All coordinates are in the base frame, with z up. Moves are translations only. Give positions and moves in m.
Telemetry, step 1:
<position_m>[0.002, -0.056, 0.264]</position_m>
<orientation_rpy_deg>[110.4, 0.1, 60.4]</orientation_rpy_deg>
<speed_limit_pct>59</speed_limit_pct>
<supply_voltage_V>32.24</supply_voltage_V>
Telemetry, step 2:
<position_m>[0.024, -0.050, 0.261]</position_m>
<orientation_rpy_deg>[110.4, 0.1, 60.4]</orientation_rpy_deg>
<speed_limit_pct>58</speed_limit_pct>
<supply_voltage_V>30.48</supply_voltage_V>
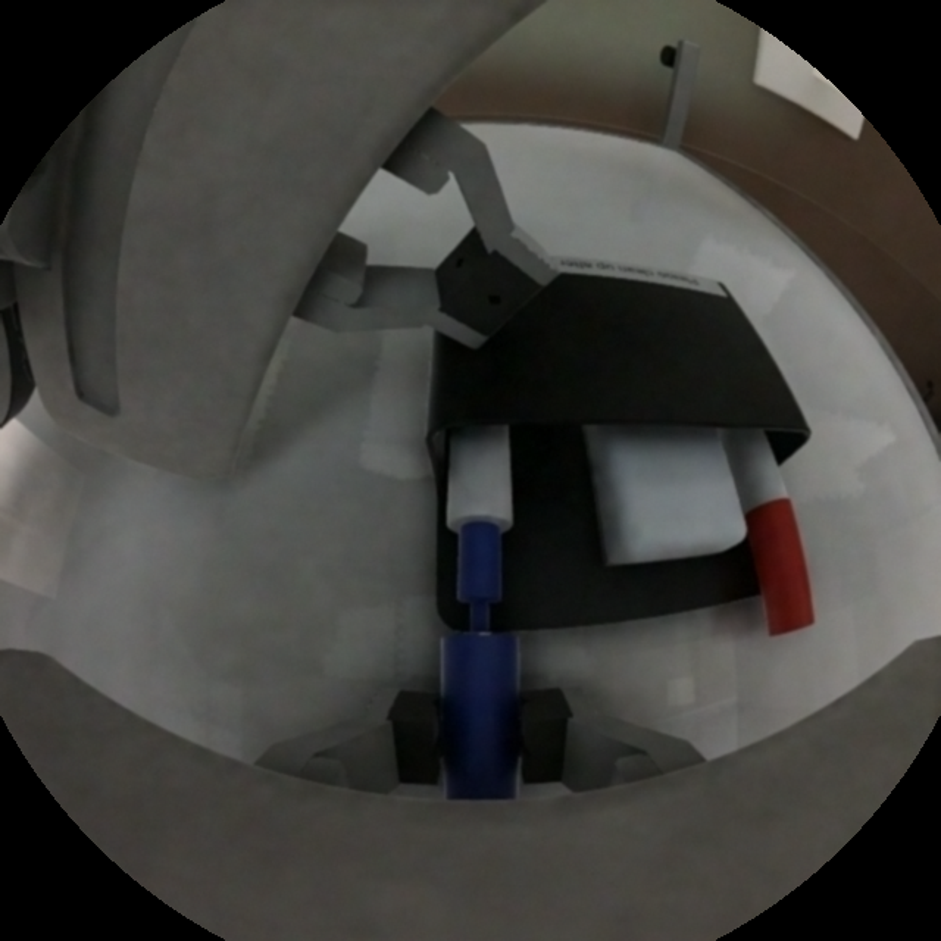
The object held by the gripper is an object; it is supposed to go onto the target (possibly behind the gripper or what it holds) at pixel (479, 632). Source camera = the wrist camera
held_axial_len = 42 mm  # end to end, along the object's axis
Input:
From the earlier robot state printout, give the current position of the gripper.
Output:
[0.024, -0.050, 0.261]

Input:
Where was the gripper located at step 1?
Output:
[0.002, -0.056, 0.264]
